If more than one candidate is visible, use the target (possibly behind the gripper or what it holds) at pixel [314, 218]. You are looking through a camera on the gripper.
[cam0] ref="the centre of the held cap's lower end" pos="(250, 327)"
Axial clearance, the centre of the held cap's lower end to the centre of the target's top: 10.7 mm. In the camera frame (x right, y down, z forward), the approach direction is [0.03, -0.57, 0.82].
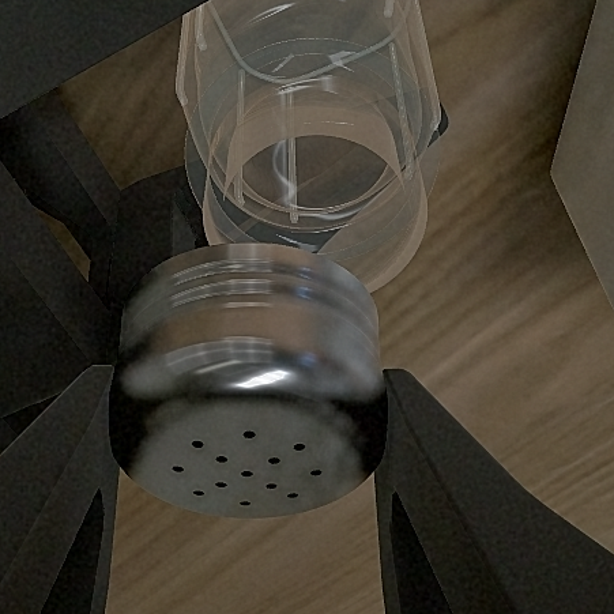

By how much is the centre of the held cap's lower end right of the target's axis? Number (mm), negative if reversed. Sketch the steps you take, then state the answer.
Leading end at (250, 327), target at (314, 218)
Gap along the axis ≈ 10.7 mm
Pushed straight on, it lands at (252, 279)
Its miss has a component of 61.7 px left
Scale that way ≈ 7.31 px/mm
Offset = 61.7 / 7.31 = 8.4 mm
Answer: -8.4
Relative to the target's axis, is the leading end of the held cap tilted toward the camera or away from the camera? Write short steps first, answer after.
If it were straight, the held cap would be seen about 39° from end-on
It's seen about 53° from end-on
Its tail end leans 53 - 39 = 14° away from the camera, so its leading end points toward the camera
Answer: toward
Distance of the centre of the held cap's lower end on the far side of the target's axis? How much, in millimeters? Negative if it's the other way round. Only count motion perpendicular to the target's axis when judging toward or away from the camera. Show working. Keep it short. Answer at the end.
Leading end at (250, 327), target at (314, 218)
Gap along the axis ≈ 10.7 mm
Pushed straight on, it lands at (252, 279)
Its miss has a component of 61.5 px away from the camera
Scale that way ≈ 6.02 px/mm
Offset = 61.5 / 6.02 = 10.2 mm
Answer: 10.2
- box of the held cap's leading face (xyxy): [122, 241, 377, 398]
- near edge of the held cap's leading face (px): (247, 240)
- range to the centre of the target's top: 12.5 cm
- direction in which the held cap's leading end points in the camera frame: [0.01, -0.74, 0.67]
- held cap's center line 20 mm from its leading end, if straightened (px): (244, 439)
